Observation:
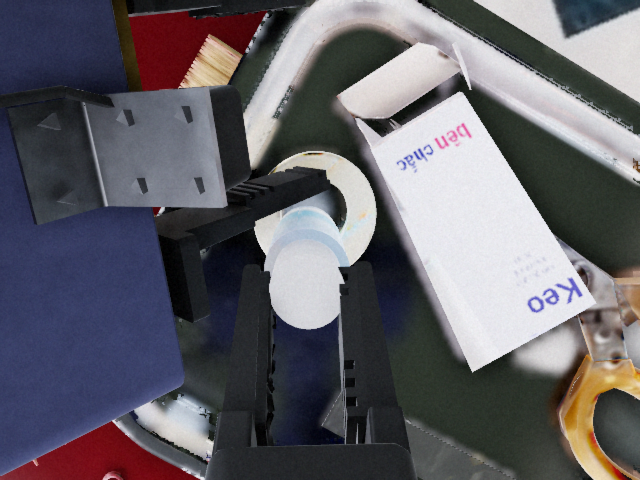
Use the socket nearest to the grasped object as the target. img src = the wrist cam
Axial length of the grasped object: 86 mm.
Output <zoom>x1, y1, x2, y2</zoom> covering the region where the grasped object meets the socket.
<zoom>200, 150, 380, 330</zoom>
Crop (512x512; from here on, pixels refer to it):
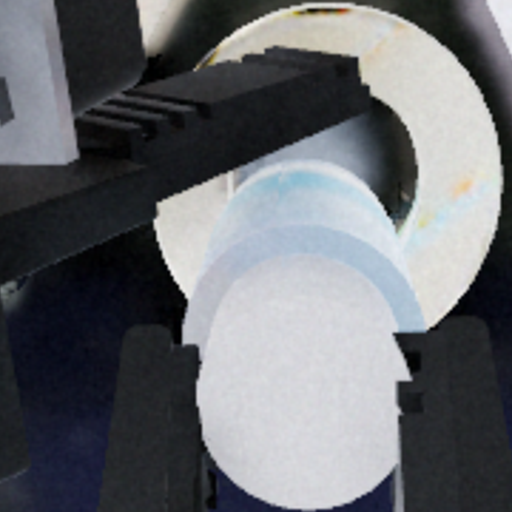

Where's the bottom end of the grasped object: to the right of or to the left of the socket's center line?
left

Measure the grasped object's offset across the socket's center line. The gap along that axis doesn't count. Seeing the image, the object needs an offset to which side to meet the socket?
The right

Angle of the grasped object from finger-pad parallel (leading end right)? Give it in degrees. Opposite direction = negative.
0

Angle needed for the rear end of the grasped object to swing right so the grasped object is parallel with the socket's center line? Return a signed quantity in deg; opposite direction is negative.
+1

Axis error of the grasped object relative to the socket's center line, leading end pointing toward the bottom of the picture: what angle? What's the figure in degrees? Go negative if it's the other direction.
0

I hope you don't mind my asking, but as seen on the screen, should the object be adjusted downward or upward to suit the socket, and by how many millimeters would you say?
Upward, 4.1 mm
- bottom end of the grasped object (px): (305,246)
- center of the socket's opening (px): (326,187)
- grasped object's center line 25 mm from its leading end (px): (304,278)
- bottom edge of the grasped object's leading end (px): (305,333)
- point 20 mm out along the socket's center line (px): (329,204)
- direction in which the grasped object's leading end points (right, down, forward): [-0.02, -0.14, 0.99]
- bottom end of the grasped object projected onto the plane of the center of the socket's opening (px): (303,217)
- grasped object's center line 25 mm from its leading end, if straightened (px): (306,277)
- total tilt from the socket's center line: 1°
